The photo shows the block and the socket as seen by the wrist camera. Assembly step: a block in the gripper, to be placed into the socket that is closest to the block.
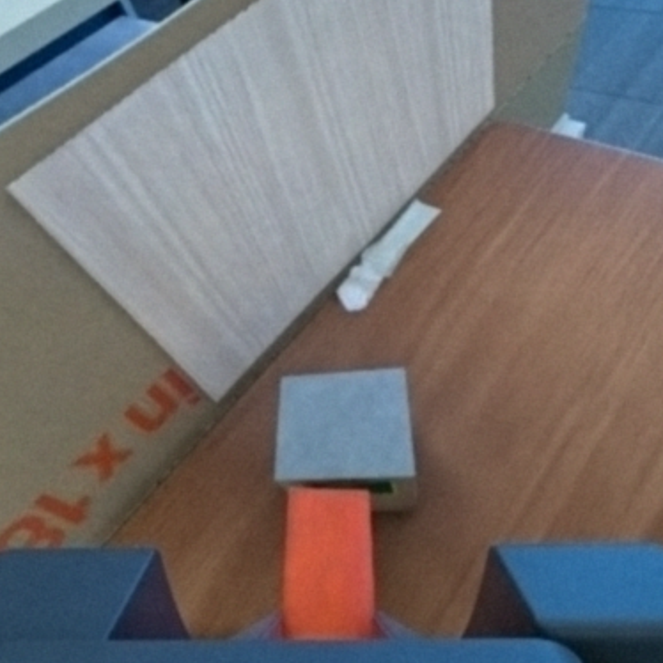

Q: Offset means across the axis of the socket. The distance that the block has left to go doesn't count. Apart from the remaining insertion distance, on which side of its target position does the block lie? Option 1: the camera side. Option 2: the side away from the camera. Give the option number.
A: 1
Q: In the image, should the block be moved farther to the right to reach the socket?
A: Yes
